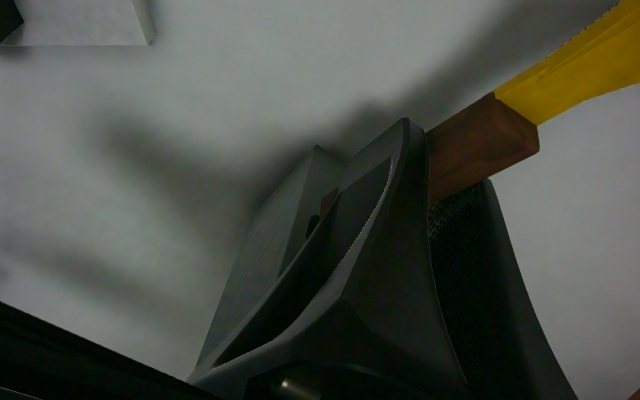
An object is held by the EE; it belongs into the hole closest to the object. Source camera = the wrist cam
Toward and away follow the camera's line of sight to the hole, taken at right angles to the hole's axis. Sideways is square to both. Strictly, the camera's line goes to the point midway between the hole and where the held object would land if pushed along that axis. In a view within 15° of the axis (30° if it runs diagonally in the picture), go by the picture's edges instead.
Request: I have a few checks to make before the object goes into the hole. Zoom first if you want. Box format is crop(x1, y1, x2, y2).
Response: crop(230, 60, 510, 340)
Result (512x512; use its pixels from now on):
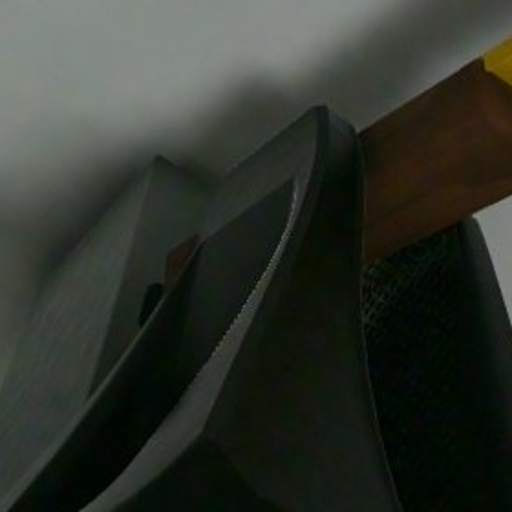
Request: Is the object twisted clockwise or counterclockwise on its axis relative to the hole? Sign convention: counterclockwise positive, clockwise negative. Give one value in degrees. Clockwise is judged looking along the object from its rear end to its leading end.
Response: 12
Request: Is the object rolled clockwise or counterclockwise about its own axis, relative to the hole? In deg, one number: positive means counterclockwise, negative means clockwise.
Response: 12
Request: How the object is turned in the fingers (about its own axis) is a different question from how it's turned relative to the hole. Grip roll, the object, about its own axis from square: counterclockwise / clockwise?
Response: Counterclockwise
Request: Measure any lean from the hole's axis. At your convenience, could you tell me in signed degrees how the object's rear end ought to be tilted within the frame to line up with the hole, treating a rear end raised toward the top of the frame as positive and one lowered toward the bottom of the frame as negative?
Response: +9°
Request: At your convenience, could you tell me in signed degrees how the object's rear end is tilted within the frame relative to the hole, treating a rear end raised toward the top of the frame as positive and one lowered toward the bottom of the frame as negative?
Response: -9°
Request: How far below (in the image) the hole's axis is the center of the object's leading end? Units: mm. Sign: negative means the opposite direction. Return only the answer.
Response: -3.1
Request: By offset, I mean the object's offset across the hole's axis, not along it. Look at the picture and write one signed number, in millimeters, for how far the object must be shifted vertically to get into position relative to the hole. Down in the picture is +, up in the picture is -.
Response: +3.1 mm
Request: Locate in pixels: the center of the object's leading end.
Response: (199, 293)
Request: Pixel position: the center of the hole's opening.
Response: (187, 328)
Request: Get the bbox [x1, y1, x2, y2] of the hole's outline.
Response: [135, 277, 235, 380]
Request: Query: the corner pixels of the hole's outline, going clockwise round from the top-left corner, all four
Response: (149, 277), (235, 327), (226, 380), (135, 330)
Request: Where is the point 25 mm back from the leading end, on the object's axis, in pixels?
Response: (307, 232)
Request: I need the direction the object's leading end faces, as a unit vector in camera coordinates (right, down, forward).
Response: [-0.59, 0.37, 0.71]
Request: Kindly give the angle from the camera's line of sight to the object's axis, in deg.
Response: 45
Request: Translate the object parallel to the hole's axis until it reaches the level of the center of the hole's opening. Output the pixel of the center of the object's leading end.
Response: (177, 313)
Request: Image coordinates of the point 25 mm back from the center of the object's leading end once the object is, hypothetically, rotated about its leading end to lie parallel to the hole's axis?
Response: (294, 207)
